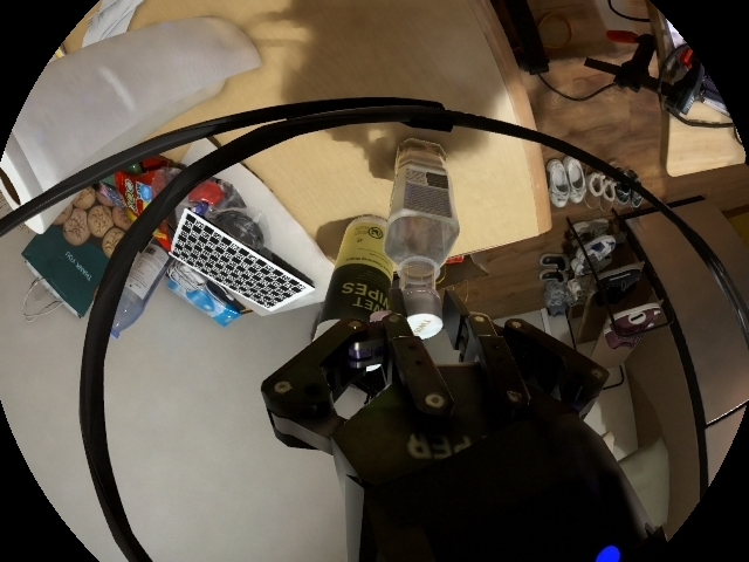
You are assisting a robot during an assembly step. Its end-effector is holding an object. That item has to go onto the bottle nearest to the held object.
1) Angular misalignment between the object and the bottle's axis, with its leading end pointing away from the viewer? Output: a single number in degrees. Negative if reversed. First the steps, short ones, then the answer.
If it were straight, the object would be seen about 55° from end-on
It's seen about 50° from end-on
Its tail end leans 55 - 50 = 5° toward the viewer, so its leading end points away from the viewer
So: +5

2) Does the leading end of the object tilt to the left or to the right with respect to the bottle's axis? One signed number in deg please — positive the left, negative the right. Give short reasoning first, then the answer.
Leading end at (417, 301)
20 mm back along its center line: (420, 325)
If it were straight, that would be at (415, 327)
The difference has a component of 4.7 px to the right
At about 1.55 px/mm, that's 4.7 / 1.55 = 3.0 mm
Its tail end leans asin(3.0 / 20) = 9° that way, so its leading end points to the left
So: +9
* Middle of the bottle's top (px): (417, 293)
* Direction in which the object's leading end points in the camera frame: [-0.01, -0.71, 0.70]
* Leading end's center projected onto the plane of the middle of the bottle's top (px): (417, 292)
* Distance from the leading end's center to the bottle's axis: 0.3 mm
